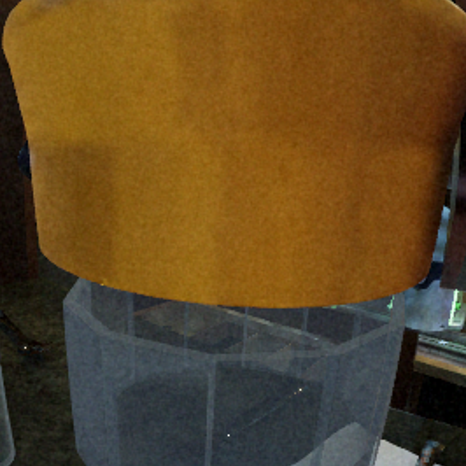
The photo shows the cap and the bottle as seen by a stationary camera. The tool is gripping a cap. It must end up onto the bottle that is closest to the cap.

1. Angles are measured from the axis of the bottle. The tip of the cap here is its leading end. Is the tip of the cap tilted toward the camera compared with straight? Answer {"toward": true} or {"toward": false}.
{"toward": false}

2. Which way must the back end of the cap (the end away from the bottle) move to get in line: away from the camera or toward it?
Away from the camera

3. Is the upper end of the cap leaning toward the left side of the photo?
No
